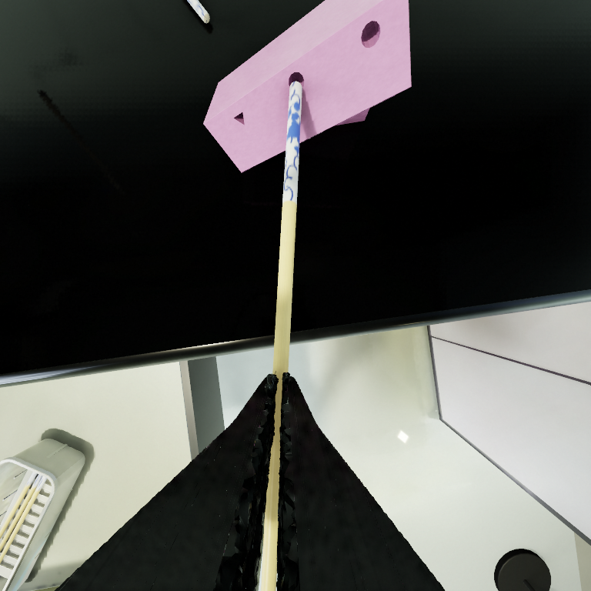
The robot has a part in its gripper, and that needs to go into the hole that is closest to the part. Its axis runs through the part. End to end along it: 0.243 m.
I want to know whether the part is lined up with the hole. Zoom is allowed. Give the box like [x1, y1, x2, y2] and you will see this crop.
[260, 50, 360, 150]
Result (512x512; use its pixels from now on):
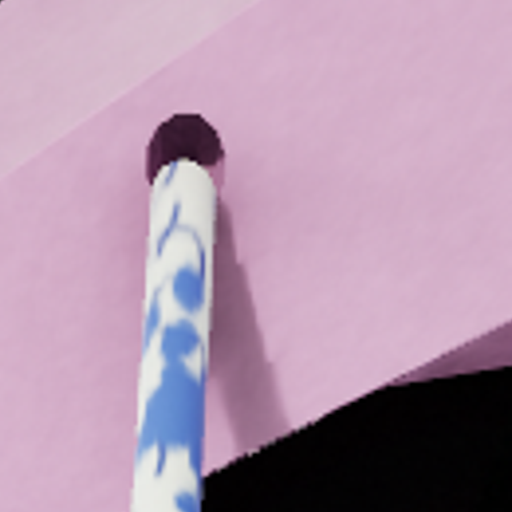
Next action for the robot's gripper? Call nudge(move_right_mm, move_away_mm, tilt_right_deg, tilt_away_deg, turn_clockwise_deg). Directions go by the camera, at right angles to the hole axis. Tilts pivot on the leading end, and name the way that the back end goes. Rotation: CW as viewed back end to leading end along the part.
nudge(0.0, -1.9, -1, -13, 0)
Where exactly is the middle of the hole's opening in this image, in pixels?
[185, 166]
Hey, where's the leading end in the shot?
[184, 191]
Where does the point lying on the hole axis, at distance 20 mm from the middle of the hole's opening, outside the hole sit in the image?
[178, 264]
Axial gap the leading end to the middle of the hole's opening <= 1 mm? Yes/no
yes
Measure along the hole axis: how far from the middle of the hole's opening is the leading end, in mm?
0.7 mm
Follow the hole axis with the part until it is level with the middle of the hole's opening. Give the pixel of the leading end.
[184, 187]
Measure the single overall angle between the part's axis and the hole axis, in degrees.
13 degrees
